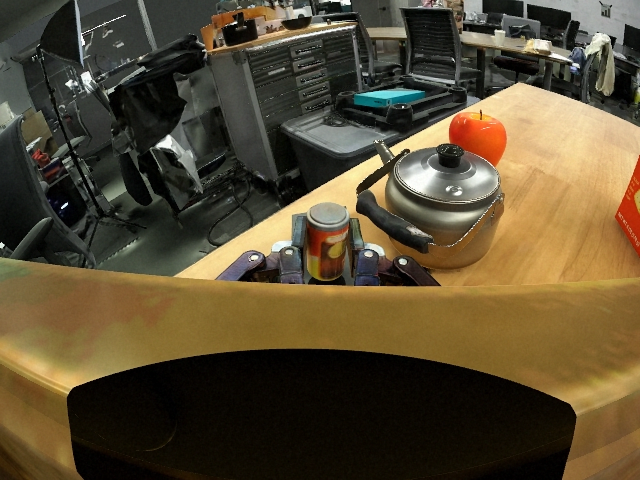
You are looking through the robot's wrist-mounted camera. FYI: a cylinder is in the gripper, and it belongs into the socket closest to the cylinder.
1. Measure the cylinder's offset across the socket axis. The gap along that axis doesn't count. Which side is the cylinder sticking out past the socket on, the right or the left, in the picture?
right
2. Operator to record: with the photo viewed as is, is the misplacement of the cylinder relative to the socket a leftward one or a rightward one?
Rightward
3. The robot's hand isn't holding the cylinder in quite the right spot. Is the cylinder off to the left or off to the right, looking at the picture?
It's off to the right.
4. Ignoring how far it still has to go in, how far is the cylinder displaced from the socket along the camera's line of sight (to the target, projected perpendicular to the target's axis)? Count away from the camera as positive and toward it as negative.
+12.9 mm
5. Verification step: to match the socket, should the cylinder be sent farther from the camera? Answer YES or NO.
NO
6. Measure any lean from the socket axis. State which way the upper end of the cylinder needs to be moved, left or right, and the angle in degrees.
Left, 10 degrees
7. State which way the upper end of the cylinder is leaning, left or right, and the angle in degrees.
Right, 10 degrees
